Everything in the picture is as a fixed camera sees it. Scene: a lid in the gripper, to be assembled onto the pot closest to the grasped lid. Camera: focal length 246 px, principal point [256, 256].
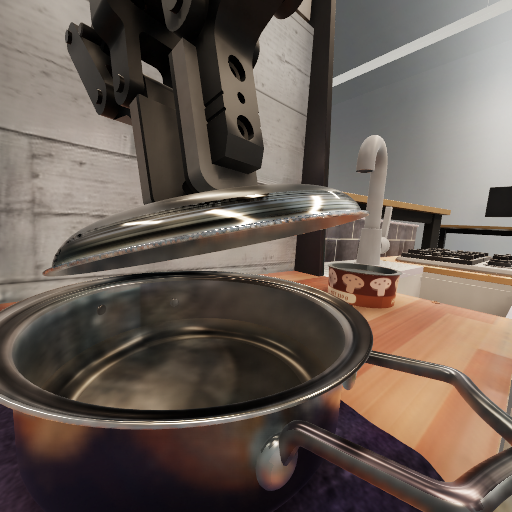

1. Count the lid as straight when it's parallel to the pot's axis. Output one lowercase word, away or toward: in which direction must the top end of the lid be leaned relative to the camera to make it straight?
toward
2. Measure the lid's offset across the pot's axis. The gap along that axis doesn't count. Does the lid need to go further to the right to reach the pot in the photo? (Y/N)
N
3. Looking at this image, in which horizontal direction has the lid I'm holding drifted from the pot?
To the right.
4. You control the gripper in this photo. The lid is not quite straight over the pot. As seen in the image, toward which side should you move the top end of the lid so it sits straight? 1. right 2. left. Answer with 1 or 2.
1
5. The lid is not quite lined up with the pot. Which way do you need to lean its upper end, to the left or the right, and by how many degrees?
To the right, 13°
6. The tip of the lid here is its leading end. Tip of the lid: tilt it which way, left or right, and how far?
13° to the left
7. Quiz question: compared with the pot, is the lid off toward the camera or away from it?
Away from it
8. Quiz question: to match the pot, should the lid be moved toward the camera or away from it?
Toward it
